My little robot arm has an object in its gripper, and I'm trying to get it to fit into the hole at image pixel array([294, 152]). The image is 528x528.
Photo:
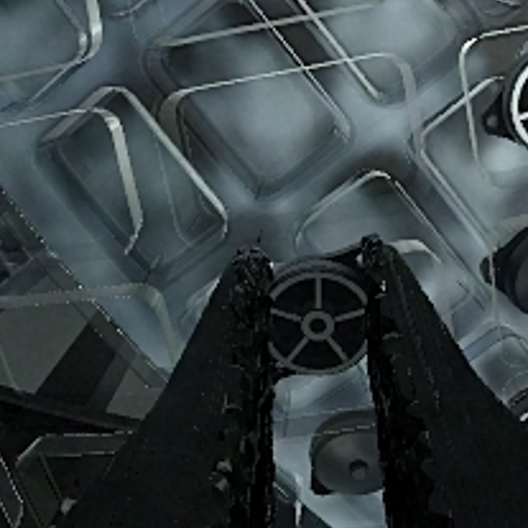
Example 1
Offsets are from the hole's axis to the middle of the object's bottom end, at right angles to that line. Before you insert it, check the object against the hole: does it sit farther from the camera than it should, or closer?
Farther
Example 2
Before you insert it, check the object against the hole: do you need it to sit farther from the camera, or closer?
Closer
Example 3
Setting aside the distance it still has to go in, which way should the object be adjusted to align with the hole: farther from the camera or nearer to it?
Nearer
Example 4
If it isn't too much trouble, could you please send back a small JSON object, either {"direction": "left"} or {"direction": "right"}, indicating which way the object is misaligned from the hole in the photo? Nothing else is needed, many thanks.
{"direction": "right"}
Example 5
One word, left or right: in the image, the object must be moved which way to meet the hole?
left
